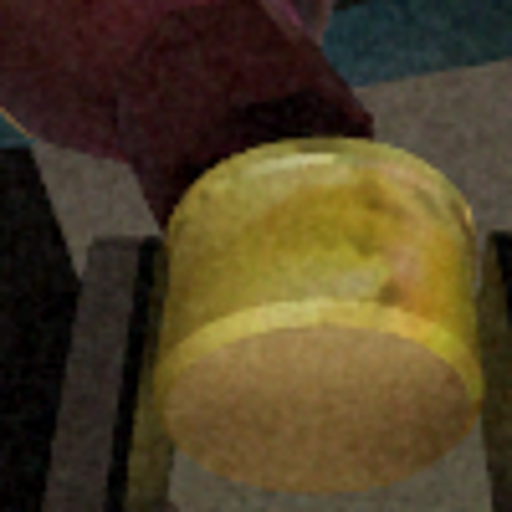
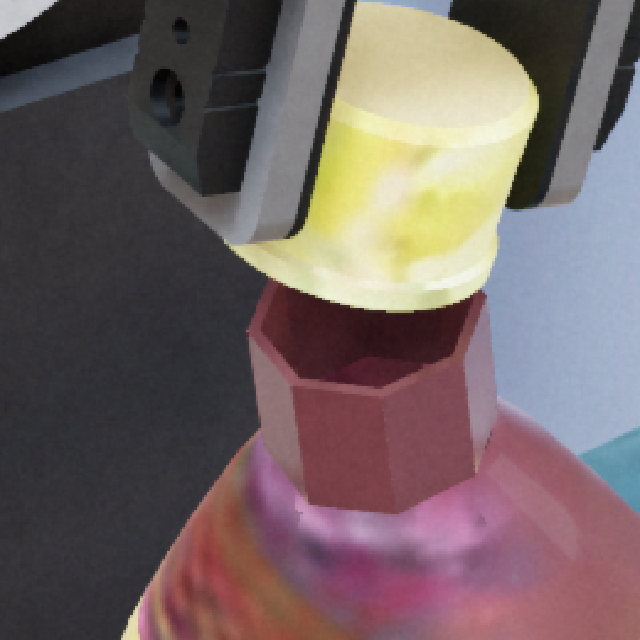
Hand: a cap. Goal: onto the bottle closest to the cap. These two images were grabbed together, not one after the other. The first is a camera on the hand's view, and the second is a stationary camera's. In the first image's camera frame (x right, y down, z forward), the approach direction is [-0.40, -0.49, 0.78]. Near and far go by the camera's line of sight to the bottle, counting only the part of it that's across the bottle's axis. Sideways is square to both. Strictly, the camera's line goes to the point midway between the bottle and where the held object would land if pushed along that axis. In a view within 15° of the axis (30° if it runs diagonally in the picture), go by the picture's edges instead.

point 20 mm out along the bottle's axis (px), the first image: (343, 295)
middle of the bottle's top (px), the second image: (366, 312)
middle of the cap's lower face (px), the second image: (349, 234)
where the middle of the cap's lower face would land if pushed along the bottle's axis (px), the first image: (277, 179)
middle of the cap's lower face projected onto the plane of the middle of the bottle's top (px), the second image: (358, 314)
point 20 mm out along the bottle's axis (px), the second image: (351, 184)
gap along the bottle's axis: 12.5 mm
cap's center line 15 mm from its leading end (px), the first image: (322, 356)
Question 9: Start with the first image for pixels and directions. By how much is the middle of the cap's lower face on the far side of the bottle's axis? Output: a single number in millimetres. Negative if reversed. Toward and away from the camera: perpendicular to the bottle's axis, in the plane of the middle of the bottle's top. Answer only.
0.6
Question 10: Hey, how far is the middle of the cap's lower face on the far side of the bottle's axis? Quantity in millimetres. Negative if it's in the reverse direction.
0.6
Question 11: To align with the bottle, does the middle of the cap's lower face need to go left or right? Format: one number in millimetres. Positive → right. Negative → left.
-0.6
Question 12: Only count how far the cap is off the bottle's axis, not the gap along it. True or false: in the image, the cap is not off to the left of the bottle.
True
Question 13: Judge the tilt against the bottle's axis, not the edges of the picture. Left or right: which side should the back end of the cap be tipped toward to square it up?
Right
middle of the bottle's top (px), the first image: (270, 179)
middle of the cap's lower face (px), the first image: (321, 249)
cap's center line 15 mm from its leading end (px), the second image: (383, 121)
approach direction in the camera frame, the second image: [0.08, 0.73, 0.68]
